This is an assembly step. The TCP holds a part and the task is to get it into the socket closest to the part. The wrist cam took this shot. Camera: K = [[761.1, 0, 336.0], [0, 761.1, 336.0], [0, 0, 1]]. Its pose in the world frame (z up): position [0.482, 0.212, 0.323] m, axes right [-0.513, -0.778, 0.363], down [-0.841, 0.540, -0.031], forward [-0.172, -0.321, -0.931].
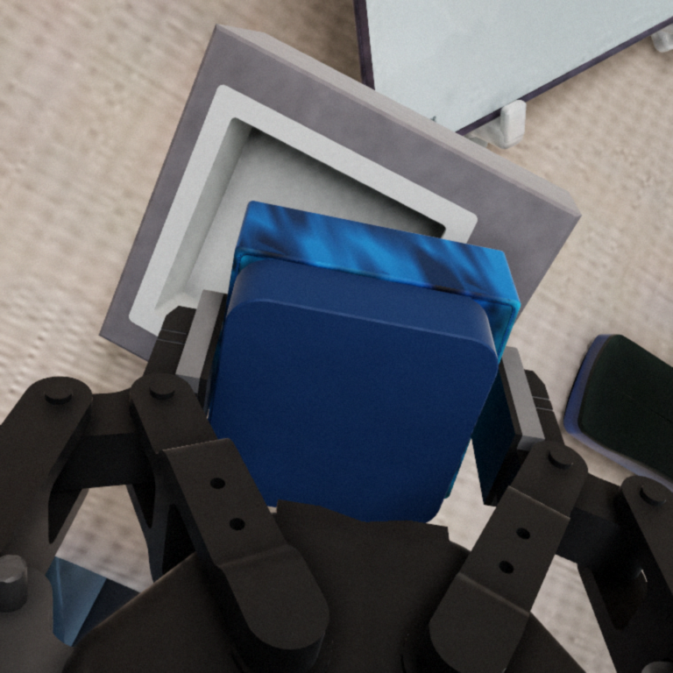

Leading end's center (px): (354, 331)
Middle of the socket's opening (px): (294, 277)
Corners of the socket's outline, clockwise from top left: (233, 114), (455, 231), (349, 422), (151, 316)
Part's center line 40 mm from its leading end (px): (354, 432)
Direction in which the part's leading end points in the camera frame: [0.02, -0.57, 0.82]
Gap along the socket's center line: 17.6 mm
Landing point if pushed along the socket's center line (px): (365, 312)
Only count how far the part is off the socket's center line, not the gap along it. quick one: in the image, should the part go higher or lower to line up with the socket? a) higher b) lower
a
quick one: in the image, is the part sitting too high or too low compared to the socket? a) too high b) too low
b
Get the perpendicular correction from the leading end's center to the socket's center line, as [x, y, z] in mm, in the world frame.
[19.3, 10.1, -8.1]
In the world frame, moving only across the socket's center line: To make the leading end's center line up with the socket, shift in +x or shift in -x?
+x
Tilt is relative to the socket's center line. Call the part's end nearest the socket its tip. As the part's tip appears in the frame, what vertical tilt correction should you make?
Tip tilted down
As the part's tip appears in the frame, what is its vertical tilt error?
Tip tilted up
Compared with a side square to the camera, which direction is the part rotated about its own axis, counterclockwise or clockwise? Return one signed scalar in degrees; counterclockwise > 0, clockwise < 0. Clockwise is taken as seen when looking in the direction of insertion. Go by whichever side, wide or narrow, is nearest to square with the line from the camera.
-13
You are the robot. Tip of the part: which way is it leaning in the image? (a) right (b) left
b
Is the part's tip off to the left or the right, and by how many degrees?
The left, 10°
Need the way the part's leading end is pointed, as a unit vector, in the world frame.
[0.33, -0.59, -0.74]
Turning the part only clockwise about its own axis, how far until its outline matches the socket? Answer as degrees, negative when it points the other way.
12
